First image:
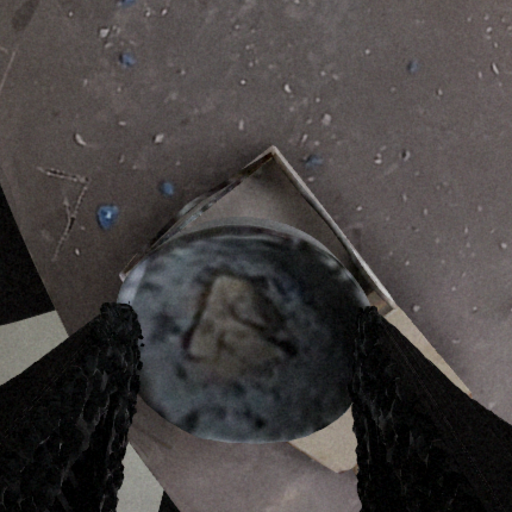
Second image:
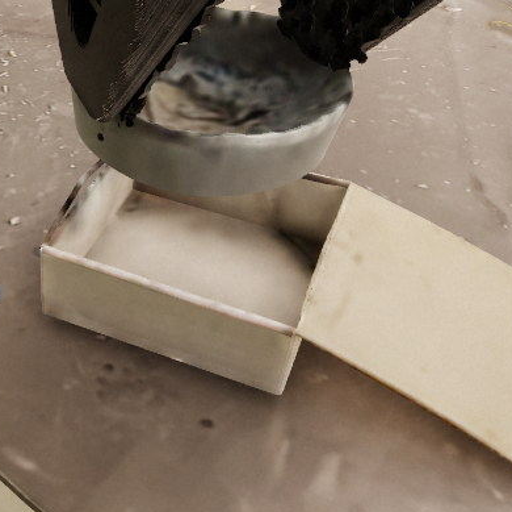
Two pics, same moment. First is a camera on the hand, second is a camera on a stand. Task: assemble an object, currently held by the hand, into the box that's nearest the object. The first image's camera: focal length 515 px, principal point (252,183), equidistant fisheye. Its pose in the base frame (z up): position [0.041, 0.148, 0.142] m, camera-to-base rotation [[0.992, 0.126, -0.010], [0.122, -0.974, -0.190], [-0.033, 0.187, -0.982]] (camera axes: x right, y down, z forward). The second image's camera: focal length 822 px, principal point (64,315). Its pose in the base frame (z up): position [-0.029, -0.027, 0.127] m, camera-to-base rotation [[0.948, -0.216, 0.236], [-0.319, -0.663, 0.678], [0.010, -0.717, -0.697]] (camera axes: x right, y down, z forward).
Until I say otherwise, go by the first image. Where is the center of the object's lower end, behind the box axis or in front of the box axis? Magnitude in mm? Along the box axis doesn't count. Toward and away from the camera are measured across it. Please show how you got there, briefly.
The first image: leading end at (244,321), box at (258,296)
The second image: leading end at (198,127), box at (205,215)
Let g be the gap along the axis, d the offset away from the first image's camera, and s the offset to the right in the first image
s ≈ -3.0 mm
In the first image it looks 5.6 mm out along the axis: 0.4 g + 0.92 d + 0.03 s = 5.6
In the second image it looks 16.6 mm out along the axis: 0.8 g - 0.49 d + 0.33 s = 16.6
Solving: g = 20.4 mm, d = -2.7 mm
Final answer: 2.7 mm in front

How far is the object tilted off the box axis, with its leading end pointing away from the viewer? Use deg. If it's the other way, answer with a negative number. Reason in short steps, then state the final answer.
If it were straight, the object would be seen about 26° from end-on
It's seen about 27° from end-on
Its rear end leans 27 - 26 = 1° away from the viewer, so its leading end points toward the viewer
Final answer: -1

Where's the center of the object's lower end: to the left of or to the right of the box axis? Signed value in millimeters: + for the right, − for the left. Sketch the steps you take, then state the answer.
Leading end at (244,321), box at (258,296)
Gap along the axis ≈ 20.3 mm
Pushed straight in, it lands at (248,286)
Its miss has a component of 11.7 px to the left
Scale that way ≈ 3.95 px/mm
Offset = 11.7 / 3.95 = 3.0 mm
Final answer: -3.0
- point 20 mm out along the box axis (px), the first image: (257,332)
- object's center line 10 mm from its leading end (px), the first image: (242,343)
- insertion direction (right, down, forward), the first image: [0.03, -0.19, 0.98]
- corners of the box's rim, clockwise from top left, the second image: (136,129), (351,185), (295,328), (43,248)
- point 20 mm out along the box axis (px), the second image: (218,132)
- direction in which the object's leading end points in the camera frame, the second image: [-0.03, 0.71, 0.70]
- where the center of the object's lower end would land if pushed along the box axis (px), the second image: (187,211)

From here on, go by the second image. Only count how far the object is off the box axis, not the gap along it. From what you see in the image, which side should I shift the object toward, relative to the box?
The right

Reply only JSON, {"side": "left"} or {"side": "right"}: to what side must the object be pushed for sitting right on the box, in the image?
{"side": "right"}
